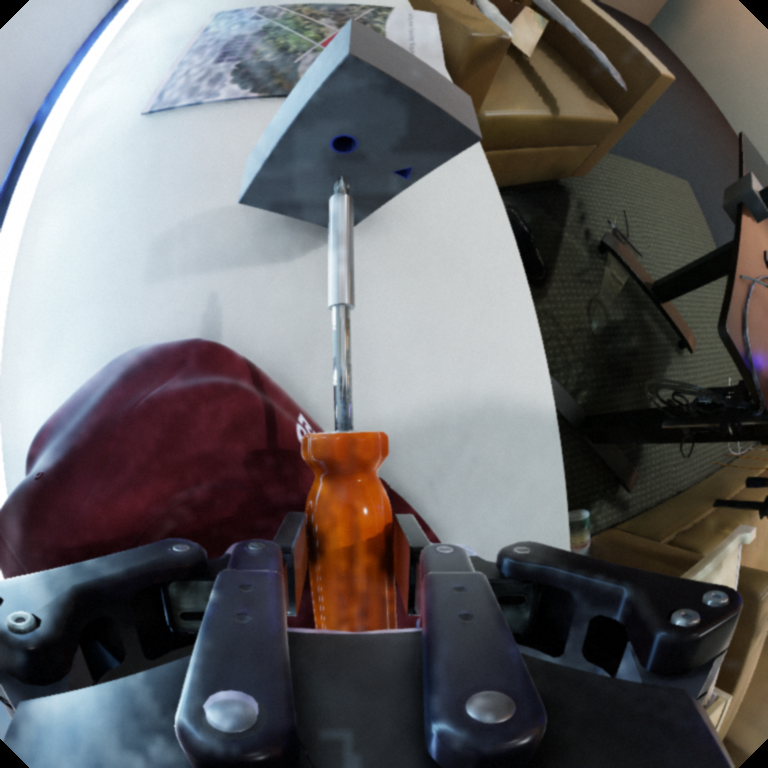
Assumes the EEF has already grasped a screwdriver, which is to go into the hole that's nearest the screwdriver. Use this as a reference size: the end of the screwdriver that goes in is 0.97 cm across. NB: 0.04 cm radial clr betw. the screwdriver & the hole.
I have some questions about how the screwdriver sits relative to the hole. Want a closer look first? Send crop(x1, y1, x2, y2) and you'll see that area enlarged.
crop(250, 80, 400, 230)
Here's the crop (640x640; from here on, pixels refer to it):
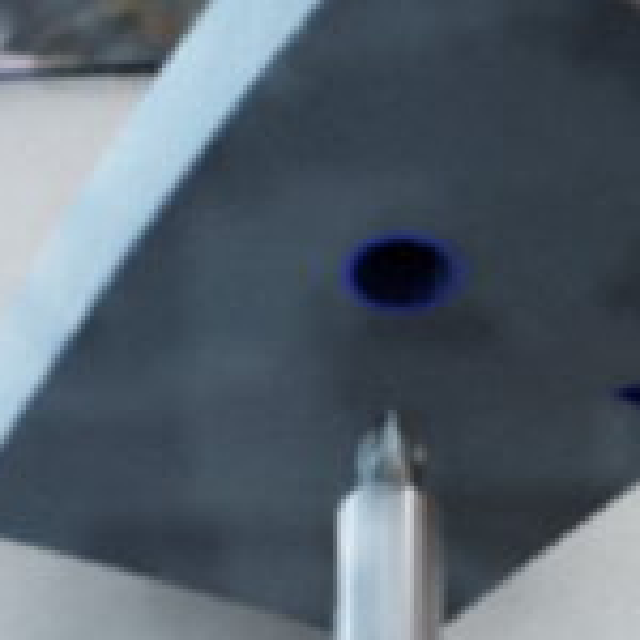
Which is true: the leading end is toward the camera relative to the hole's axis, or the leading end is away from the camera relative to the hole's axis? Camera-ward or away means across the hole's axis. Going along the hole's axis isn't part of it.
Away
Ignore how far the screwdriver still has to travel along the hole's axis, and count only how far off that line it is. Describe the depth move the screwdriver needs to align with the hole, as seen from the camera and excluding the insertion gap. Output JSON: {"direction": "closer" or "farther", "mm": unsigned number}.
{"direction": "closer", "mm": 2.4}
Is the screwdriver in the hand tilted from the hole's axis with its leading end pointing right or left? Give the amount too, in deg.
Left, 1 degree
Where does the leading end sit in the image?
[391, 414]
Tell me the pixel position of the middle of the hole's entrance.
[401, 274]
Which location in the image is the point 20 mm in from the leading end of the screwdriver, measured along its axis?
[389, 574]
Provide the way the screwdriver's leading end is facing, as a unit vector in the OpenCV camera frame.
[-0.04, -0.99, 0.12]
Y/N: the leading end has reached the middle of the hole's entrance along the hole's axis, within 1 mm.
No
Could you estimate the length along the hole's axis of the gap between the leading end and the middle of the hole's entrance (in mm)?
18.3 mm
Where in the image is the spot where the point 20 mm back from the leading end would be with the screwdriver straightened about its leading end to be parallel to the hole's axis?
[386, 573]
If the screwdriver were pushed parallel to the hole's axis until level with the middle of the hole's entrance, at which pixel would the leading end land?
[396, 289]
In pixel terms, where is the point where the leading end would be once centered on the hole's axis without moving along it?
[396, 398]
